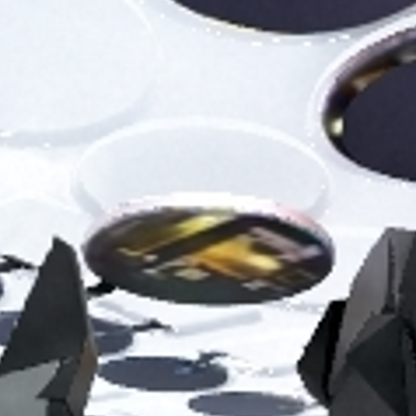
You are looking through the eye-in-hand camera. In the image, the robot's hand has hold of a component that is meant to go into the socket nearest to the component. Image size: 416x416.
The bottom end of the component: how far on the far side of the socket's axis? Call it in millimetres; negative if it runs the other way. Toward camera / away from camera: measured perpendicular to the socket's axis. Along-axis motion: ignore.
1
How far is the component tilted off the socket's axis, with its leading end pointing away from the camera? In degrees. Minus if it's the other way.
0
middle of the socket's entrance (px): (201, 196)
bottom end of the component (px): (207, 248)
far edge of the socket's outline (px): (200, 247)
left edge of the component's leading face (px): (83, 244)
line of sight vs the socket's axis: 63 degrees
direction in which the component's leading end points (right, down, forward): [0.04, -0.83, 0.56]
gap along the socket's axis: 10 mm
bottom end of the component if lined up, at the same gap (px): (200, 246)
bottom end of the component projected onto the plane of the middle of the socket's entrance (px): (209, 199)
